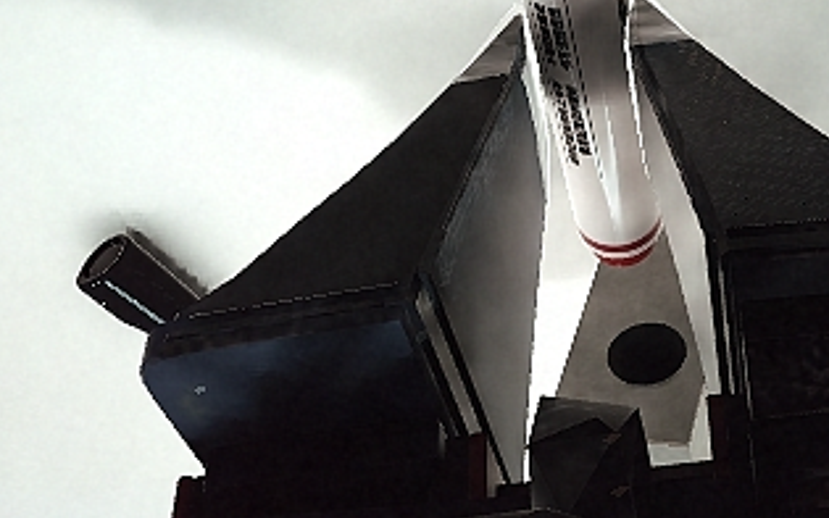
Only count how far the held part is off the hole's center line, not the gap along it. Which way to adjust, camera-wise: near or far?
Far.
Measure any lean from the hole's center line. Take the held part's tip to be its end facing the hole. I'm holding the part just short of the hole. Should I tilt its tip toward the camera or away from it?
Toward the camera.
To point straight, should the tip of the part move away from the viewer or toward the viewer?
toward
